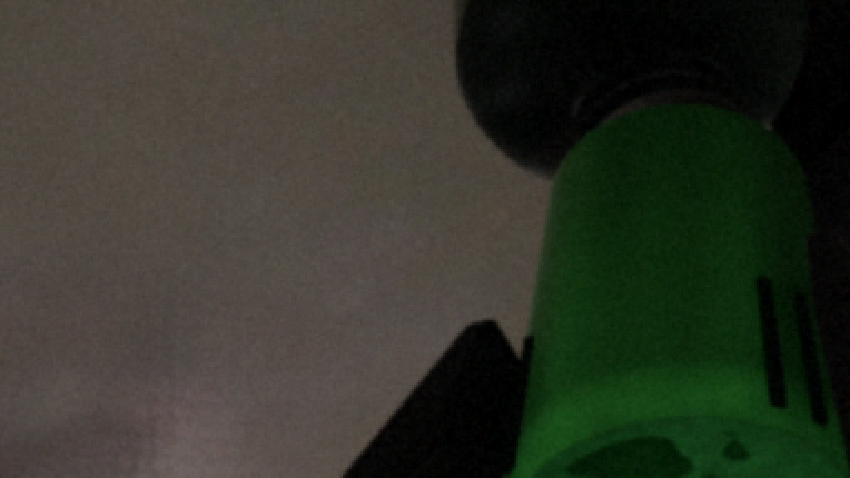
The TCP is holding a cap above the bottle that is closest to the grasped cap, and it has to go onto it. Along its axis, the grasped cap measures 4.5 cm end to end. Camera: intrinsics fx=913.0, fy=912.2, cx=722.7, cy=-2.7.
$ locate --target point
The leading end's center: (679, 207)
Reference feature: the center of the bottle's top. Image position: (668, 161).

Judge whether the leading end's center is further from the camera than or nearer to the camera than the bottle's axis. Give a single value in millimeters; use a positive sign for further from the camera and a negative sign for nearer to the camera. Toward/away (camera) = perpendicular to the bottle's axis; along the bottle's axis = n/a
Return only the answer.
1.5
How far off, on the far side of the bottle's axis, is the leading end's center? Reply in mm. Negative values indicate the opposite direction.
1.5
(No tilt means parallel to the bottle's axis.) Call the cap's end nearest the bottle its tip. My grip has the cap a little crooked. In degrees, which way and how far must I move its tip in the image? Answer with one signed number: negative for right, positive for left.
10°
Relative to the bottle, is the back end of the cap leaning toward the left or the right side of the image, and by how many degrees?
Toward the left side, 10 degrees
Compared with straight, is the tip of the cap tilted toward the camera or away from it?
The tip is tilted 6° away from the camera.
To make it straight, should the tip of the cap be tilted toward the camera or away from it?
The tip should be tilted 6° toward the camera.
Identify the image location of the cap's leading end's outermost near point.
(653, 104)
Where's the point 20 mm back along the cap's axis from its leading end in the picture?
(681, 321)
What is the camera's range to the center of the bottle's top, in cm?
13.7 cm
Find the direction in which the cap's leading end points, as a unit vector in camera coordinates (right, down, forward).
[-0.06, -0.50, 0.87]
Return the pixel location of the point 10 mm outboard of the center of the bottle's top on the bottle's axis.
(682, 210)
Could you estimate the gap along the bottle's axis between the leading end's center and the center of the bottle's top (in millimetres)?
7.8 mm
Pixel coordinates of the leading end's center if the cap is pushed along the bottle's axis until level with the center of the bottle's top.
(668, 168)
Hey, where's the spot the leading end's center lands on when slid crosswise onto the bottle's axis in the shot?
(679, 199)
